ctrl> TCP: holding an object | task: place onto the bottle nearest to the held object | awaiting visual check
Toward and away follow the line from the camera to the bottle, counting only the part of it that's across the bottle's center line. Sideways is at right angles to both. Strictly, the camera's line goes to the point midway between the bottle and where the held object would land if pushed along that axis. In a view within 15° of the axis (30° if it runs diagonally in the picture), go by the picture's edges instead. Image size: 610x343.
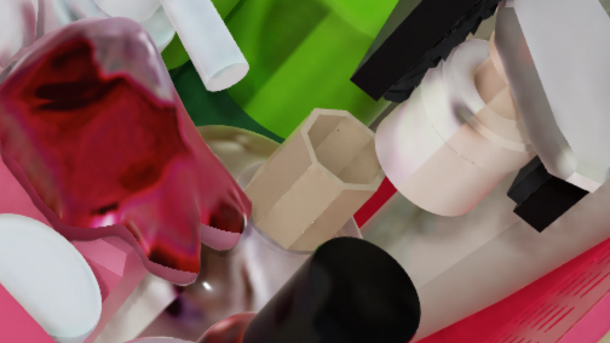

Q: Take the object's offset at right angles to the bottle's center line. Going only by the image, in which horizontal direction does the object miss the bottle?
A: Rightward
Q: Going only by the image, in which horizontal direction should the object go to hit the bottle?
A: Leftward
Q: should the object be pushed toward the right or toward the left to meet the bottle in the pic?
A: toward the left
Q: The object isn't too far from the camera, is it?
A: No, it isn't.
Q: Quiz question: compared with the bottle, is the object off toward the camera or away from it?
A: Toward it
